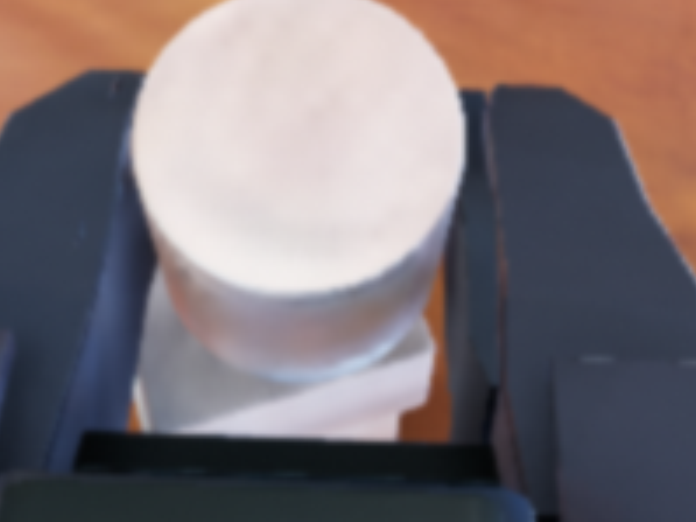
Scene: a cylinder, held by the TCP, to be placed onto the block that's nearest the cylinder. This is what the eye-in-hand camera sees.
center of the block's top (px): (260, 269)
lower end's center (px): (300, 240)
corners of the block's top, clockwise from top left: (94, 194), (351, 124), (440, 350), (153, 442)
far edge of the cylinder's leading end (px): (296, 111)
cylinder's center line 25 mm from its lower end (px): (299, 147)
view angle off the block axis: 27°
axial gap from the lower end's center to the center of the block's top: 7 mm
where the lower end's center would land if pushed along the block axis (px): (300, 272)
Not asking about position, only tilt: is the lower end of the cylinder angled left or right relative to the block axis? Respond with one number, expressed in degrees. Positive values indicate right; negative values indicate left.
1
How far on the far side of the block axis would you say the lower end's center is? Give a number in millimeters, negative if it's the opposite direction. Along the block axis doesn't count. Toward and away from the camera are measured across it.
0
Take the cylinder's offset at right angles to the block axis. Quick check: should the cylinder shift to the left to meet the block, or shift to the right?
It should shift to the left.
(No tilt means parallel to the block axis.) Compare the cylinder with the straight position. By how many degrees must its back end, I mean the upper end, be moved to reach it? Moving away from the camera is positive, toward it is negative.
+9°
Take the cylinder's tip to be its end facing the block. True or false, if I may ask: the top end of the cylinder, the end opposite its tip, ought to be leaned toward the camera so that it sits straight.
False
